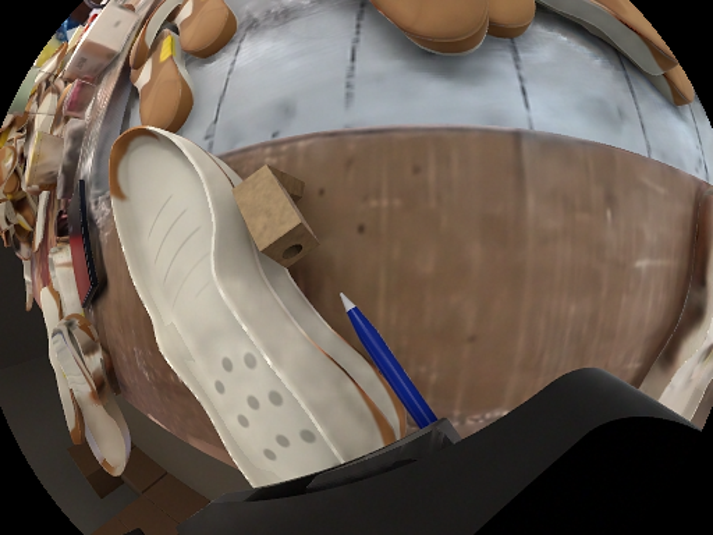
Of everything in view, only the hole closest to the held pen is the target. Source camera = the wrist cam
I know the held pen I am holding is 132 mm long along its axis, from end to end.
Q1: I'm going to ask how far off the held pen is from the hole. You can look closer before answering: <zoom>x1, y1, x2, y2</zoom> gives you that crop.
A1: <zoom>210, 170, 390, 350</zoom>
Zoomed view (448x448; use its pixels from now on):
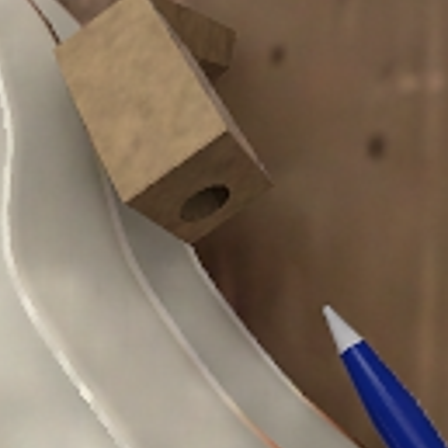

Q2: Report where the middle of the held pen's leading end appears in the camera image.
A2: (325, 307)

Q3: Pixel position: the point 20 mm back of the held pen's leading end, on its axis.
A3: (394, 412)

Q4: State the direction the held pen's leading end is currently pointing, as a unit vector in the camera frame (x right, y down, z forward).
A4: [-0.54, -0.78, 0.31]

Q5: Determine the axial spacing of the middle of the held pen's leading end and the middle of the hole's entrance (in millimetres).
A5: 27 mm

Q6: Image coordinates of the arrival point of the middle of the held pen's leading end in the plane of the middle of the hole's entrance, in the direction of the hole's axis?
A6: (245, 180)

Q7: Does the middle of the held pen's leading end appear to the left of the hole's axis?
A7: no

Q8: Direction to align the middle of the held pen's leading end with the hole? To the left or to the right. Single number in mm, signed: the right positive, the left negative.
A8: -8
